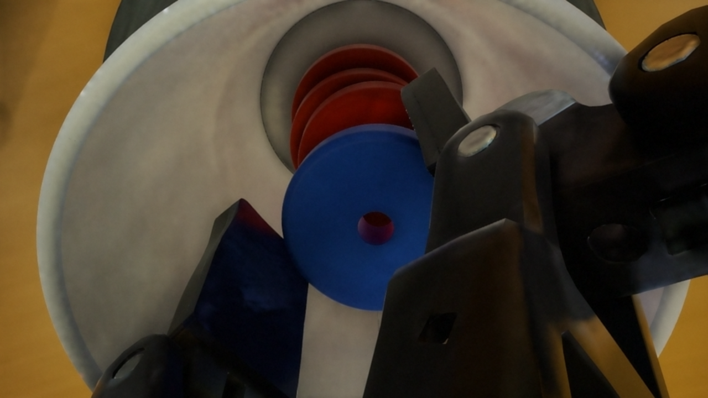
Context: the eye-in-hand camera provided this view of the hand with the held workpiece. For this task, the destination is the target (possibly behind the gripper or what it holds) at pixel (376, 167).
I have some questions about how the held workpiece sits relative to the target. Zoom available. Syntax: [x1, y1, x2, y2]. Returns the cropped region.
[220, 0, 560, 340]
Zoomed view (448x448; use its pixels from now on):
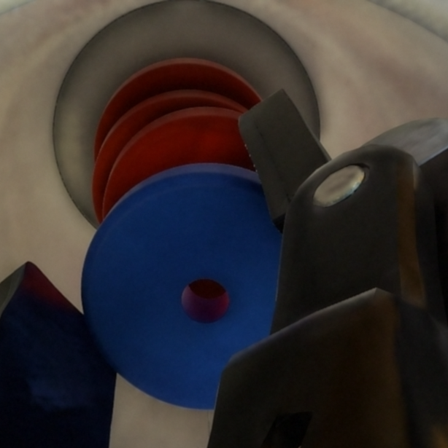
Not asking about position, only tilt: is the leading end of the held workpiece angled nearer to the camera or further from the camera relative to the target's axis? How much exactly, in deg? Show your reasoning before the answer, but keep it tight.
Leading end at (208, 278)
10 mm back along its center line: (204, 301)
If it were straight, that would be at (211, 307)
The difference has a component of 6.0 px nearer to the camera
At about 6.19 px/mm, that's 6.0 / 6.19 = 1.0 mm
Its rear end leans asin(1.0 / 10) = 6° that way, so its leading end points further from the camera
So: further, 6°
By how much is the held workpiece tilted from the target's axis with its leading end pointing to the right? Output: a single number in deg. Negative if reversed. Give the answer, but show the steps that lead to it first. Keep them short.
Leading end at (208, 278)
10 mm back along its center line: (204, 301)
If it were straight, that would be at (211, 307)
The difference has a component of 5.7 px to the left
At about 6.96 px/mm, that's 5.7 / 6.96 = 0.8 mm
Its rear end leans asin(0.8 / 10) = 5° that way, so its leading end points to the right
So: 5
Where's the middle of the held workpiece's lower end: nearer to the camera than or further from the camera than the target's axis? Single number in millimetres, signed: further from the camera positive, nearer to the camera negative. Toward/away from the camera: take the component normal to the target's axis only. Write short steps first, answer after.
Leading end at (208, 278), target at (205, 220)
Gap along the axis ≈ 19.4 mm
Pushed straight on, it lands at (205, 232)
Its miss has a component of 11.6 px further from the camera
Scale that way ≈ 5.22 px/mm
Offset = 11.6 / 5.22 = 2.2 mm
So: 2.2
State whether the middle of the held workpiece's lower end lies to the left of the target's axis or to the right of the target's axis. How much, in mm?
left, 0.2 mm
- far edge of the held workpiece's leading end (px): (216, 384)
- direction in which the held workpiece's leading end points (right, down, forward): [0.10, -0.32, 0.94]
